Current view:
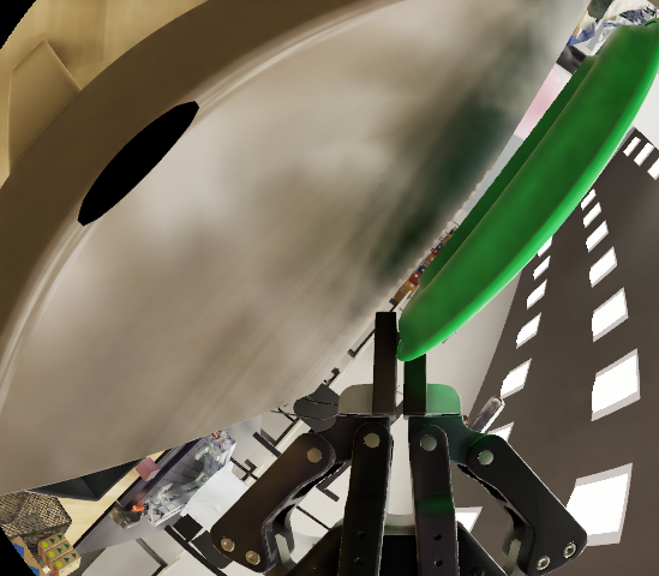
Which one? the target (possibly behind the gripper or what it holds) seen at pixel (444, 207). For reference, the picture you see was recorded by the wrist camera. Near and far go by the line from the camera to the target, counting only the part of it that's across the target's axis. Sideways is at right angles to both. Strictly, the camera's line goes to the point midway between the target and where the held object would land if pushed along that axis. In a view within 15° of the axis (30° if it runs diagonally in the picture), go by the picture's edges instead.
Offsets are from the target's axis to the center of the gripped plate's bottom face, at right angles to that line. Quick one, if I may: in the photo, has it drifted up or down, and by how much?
Up, 28.5 mm
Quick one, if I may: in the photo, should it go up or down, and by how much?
Down, 28.5 mm
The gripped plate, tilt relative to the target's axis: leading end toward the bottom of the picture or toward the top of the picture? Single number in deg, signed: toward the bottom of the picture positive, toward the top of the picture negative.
-1
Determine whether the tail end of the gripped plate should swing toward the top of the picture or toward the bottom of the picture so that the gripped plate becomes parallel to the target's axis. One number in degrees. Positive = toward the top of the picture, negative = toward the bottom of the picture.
1
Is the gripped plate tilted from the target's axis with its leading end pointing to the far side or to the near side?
near side
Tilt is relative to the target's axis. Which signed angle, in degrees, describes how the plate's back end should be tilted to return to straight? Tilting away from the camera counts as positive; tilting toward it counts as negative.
-2°
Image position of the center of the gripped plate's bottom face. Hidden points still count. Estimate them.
[503, 168]
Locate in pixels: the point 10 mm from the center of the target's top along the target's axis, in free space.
[463, 221]
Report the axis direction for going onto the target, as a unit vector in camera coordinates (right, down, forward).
[-0.78, -0.61, 0.10]
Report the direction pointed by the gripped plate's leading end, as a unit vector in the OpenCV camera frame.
[-0.78, -0.62, 0.07]
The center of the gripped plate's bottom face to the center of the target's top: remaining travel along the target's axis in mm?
10.0 mm
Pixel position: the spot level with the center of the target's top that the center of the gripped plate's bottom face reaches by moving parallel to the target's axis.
[484, 154]
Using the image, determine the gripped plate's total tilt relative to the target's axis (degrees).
2
